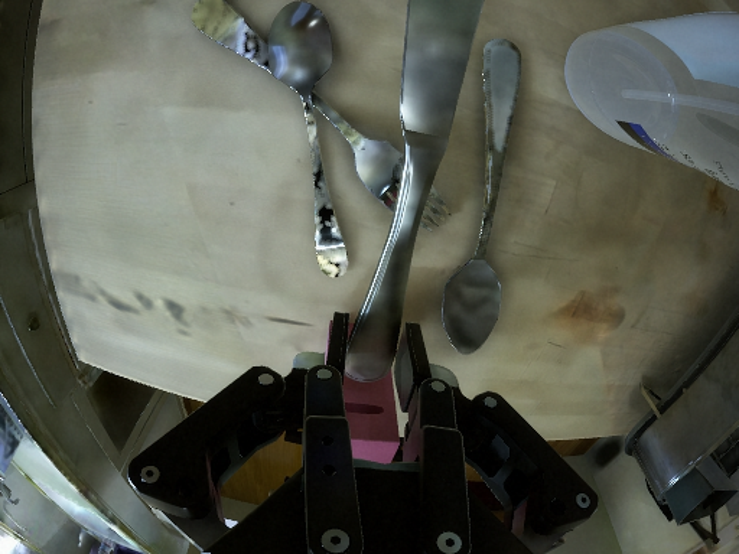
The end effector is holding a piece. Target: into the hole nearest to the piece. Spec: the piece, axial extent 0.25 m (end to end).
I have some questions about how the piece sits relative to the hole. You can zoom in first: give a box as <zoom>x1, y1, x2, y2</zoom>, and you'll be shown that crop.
<zoom>220, 200, 490, 470</zoom>
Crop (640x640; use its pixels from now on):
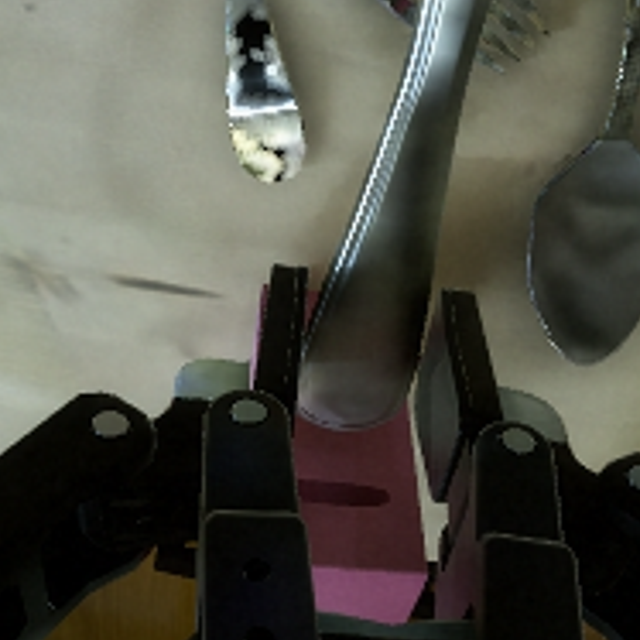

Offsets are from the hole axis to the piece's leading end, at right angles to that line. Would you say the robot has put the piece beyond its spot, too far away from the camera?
Yes

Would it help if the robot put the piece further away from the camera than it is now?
No

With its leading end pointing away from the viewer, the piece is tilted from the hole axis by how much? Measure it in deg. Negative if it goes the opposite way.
11
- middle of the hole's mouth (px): (332, 493)
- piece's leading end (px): (340, 425)
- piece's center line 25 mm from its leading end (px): (358, 355)
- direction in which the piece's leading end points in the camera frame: [-0.16, 0.76, 0.63]
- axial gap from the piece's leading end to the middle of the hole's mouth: 14.9 mm
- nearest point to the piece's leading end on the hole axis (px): (344, 450)
